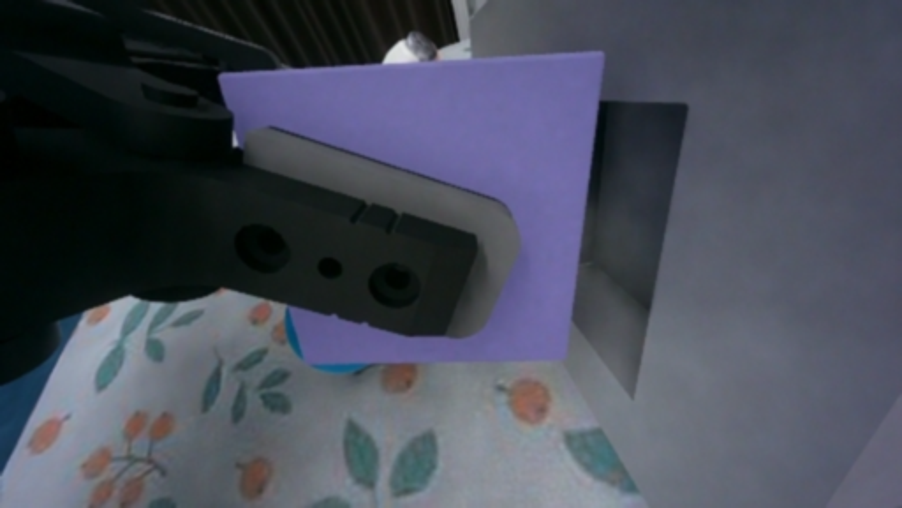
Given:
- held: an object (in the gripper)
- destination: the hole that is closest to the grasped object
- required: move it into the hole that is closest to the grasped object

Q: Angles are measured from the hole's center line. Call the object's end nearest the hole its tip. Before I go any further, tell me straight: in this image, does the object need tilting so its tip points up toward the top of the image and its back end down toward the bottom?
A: Yes
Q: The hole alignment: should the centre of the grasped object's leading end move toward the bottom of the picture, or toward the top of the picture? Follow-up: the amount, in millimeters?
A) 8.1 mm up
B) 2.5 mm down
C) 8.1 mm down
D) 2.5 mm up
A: C
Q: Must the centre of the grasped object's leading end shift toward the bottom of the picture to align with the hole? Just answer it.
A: Yes
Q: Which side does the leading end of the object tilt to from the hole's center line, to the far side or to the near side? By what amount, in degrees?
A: 7° to the near side
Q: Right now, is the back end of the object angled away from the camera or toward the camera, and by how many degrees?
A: Away from the camera, 7 degrees
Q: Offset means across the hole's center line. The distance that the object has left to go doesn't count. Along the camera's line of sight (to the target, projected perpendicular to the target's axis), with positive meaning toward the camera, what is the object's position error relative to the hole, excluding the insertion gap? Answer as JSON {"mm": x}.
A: {"mm": -1.7}
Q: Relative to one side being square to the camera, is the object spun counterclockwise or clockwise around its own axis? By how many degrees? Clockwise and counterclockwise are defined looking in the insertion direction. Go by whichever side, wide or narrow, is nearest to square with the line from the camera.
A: 16° clockwise
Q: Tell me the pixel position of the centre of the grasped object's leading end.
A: (546, 193)
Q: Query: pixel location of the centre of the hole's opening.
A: (577, 226)
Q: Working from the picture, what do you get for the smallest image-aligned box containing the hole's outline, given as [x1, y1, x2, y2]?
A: [535, 98, 689, 401]
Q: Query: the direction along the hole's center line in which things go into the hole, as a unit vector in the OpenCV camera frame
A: [0.99, -0.15, 0.07]
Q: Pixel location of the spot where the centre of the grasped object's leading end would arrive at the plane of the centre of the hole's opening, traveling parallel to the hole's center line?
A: (569, 190)
